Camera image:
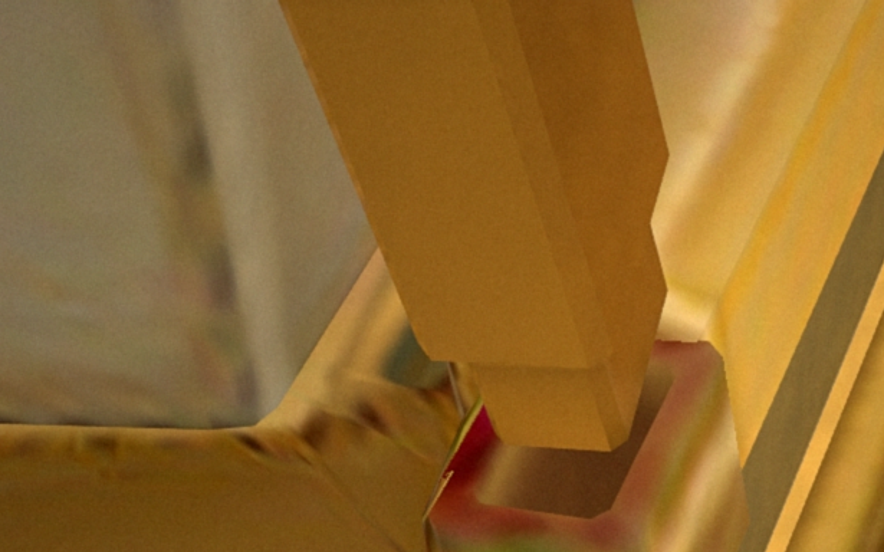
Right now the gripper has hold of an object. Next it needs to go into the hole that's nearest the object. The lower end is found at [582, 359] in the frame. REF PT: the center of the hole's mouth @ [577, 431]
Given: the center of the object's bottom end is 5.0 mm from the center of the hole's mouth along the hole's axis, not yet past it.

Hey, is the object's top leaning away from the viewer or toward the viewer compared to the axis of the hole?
Toward
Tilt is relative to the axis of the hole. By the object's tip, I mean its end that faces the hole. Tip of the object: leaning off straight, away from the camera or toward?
Away
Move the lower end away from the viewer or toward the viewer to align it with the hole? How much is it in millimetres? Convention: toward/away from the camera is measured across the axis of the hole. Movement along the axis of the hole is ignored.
Toward, 6.5 mm
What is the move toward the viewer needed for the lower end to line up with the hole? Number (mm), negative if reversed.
6.5
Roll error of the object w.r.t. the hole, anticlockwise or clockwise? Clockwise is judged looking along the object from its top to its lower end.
Anticlockwise
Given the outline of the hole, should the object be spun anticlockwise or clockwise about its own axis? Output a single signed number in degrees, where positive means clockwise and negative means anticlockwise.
6
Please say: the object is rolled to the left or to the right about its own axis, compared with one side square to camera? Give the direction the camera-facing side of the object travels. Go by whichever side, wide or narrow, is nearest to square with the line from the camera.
Left
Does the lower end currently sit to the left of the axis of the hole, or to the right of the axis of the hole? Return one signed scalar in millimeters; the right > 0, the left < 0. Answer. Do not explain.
2.5
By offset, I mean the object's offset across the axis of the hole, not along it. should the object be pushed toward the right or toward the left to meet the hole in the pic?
toward the left
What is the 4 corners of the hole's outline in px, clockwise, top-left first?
[551, 348], [683, 364], [605, 522], [464, 502]
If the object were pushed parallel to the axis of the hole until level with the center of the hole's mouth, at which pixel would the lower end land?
[589, 391]
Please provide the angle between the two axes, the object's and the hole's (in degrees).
10°
